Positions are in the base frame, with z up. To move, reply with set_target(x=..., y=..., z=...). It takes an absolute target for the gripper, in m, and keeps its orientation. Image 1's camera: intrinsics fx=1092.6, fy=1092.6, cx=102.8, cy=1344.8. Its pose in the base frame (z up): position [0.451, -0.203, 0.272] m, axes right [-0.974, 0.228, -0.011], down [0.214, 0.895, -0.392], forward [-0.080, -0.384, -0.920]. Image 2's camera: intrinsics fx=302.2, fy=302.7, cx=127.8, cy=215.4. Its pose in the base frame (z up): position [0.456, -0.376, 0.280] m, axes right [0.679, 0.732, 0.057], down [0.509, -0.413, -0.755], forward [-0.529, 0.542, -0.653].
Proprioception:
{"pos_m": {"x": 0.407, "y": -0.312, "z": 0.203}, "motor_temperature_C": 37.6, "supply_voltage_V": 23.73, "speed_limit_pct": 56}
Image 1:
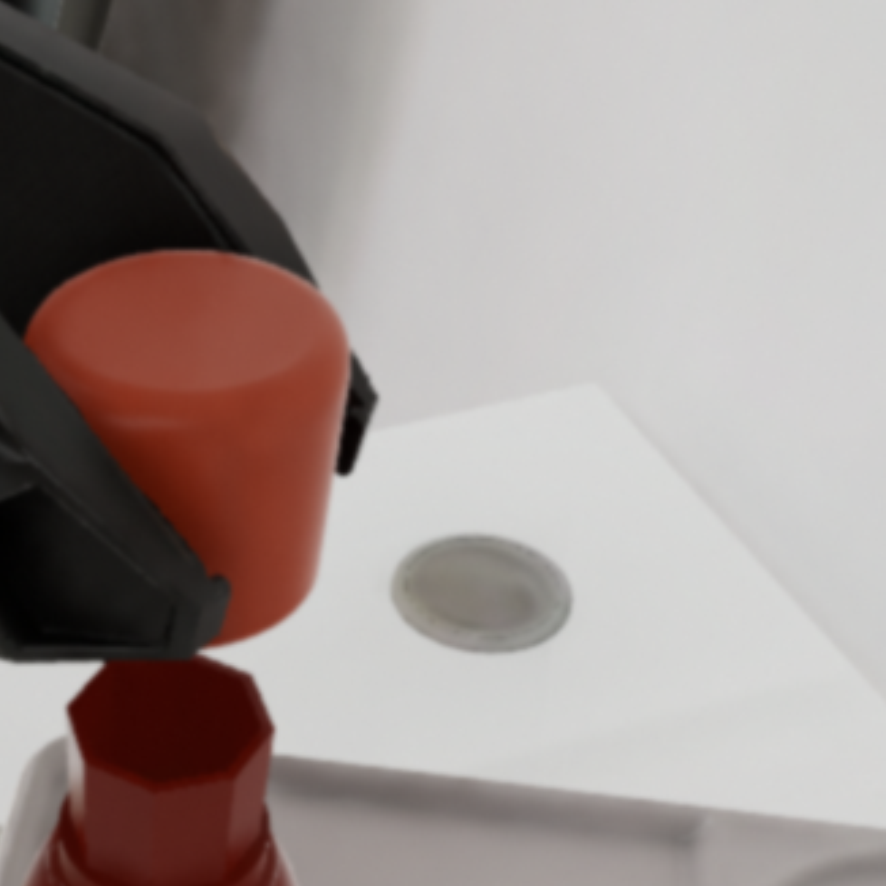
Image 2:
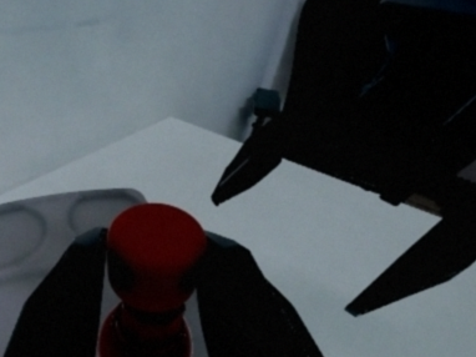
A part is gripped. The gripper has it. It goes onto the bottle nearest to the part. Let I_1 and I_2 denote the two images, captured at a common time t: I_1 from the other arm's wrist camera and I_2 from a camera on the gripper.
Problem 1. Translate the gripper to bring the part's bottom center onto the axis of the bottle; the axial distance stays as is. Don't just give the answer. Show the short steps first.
Now at {"x": 0.407, "y": -0.312, "z": 0.203}
Move by {"x": 0.001, "y": 0.003, "z": 0.000}
x: 0.407 + 0.001 = 0.408
y: -0.312 + 0.003 = -0.309
z: 0.203 + 0.000 = 0.203
=> set_target(x=0.408, y=-0.309, z=0.203)

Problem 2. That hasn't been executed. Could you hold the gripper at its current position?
set_target(x=0.407, y=-0.312, z=0.203)
